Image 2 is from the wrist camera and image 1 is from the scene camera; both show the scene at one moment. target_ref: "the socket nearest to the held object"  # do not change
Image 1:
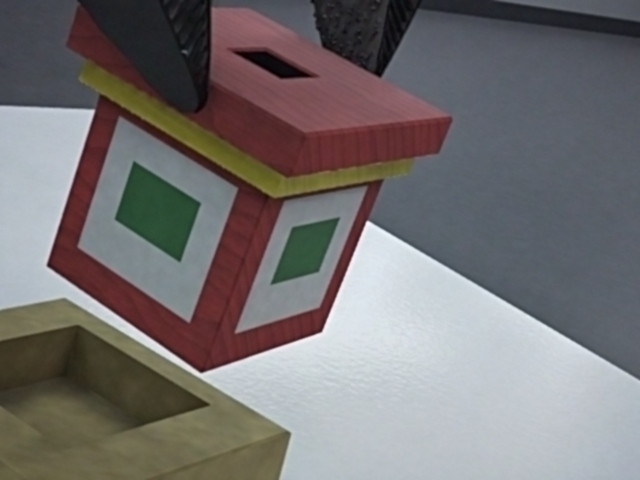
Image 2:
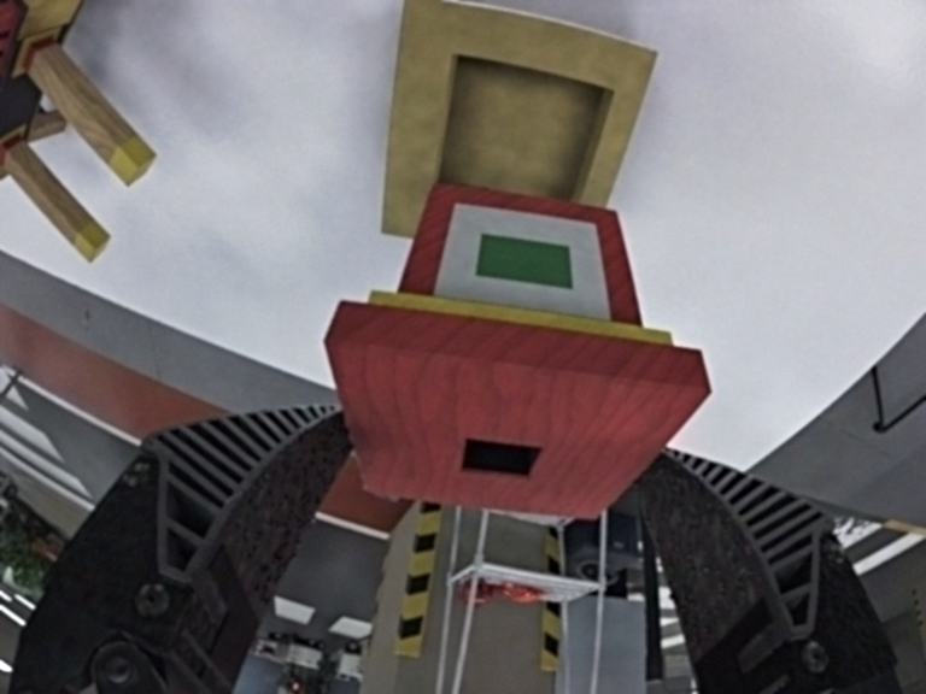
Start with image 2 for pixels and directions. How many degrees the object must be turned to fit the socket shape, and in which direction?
4° clockwise

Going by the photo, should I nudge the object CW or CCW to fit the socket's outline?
Nudge it 4° CW.

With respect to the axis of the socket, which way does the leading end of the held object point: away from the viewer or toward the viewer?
toward

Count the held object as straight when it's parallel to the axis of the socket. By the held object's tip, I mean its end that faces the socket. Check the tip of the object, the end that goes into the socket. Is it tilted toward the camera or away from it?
Toward the camera

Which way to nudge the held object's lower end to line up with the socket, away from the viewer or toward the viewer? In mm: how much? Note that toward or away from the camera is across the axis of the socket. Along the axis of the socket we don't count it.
toward, 29 mm

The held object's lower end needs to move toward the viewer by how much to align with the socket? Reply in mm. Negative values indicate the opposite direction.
29

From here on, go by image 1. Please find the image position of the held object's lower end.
[187, 301]

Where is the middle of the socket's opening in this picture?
[72, 380]

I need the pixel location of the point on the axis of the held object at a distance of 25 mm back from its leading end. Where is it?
[218, 217]

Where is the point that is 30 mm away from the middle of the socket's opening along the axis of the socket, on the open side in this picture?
[92, 282]

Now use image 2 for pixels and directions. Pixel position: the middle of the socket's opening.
[518, 142]

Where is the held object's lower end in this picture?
[513, 265]

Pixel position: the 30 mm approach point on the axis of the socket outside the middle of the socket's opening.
[517, 172]

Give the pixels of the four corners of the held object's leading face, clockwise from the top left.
[432, 182], [617, 209], [574, 331], [428, 311]

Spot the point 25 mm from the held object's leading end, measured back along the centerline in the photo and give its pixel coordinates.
[509, 321]

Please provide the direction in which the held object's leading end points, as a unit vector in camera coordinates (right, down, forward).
[0.12, -0.77, 0.63]

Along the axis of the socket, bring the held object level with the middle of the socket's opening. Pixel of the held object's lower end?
[515, 214]

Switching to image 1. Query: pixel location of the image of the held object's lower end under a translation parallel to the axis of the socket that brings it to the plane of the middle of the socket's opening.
[159, 423]
